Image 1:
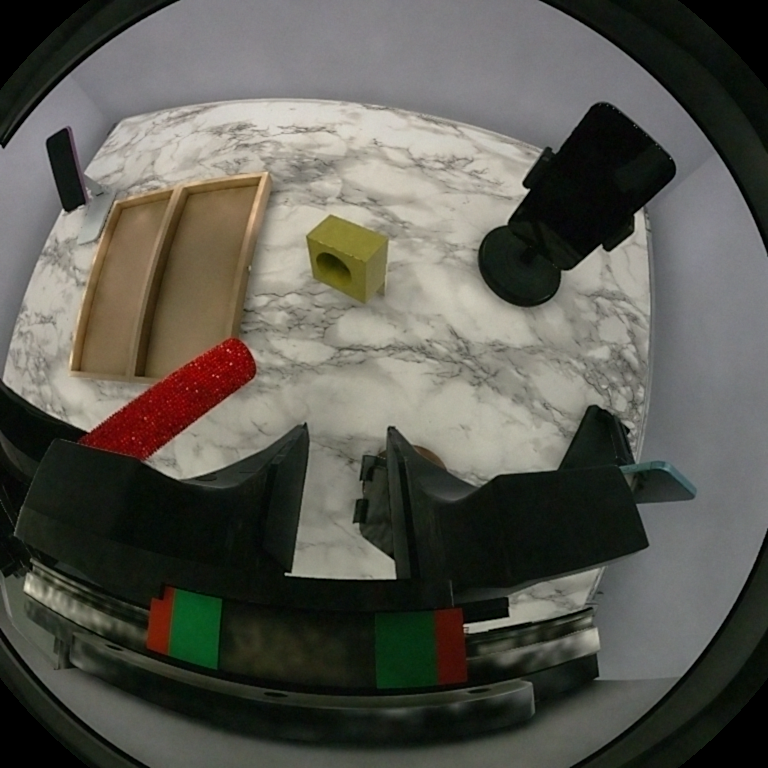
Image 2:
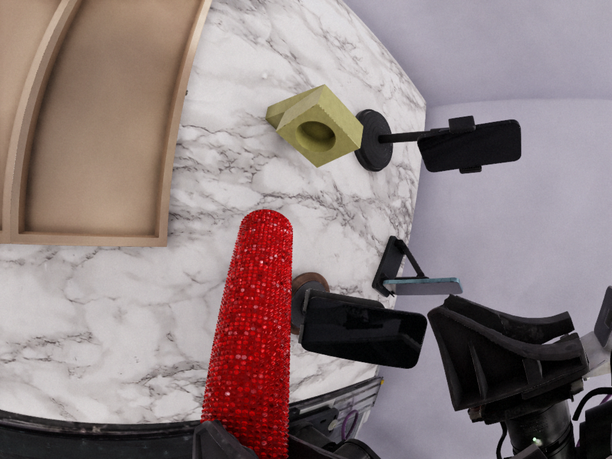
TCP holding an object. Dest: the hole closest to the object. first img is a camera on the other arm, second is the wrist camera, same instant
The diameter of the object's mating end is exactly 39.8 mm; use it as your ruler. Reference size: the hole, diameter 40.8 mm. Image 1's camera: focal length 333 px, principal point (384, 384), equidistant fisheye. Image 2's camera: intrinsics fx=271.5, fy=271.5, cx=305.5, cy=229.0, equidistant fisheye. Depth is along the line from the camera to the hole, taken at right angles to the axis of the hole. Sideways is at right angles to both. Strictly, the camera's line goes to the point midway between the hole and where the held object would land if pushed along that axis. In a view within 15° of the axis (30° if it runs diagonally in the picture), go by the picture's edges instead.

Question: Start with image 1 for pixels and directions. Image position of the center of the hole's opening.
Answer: (333, 269)
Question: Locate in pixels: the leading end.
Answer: (242, 357)
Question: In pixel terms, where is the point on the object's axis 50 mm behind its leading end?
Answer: (194, 389)
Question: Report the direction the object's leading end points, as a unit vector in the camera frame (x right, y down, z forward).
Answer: [0.52, -0.52, 0.68]
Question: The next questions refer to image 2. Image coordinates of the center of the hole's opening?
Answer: (315, 137)
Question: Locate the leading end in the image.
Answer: (266, 228)
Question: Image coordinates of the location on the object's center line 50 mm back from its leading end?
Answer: (259, 282)
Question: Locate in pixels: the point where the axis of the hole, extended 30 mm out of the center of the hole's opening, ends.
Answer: (308, 158)
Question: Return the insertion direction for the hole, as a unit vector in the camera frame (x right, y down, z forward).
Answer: [0.23, -0.85, 0.48]
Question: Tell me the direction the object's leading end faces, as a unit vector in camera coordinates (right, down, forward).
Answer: [-0.01, -0.66, 0.75]
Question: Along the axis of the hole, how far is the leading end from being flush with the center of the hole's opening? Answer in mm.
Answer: 112.2 mm
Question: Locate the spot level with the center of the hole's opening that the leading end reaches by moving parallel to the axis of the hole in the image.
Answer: (302, 130)
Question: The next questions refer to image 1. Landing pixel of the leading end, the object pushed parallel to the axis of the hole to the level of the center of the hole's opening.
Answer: (322, 267)
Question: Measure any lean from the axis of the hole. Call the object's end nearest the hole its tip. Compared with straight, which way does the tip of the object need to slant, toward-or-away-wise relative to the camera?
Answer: Toward the camera
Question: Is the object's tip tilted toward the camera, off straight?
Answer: No.
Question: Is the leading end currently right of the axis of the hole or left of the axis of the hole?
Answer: left
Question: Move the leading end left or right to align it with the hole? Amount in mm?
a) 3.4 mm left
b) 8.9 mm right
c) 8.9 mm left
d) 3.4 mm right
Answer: b
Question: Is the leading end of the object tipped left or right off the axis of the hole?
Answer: right
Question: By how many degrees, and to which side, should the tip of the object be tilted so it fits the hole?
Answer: 16° to the left
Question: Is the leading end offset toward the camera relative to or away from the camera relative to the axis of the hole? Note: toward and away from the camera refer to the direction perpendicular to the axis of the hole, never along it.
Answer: away
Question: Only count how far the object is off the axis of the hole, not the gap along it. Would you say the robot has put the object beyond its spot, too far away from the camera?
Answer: Yes
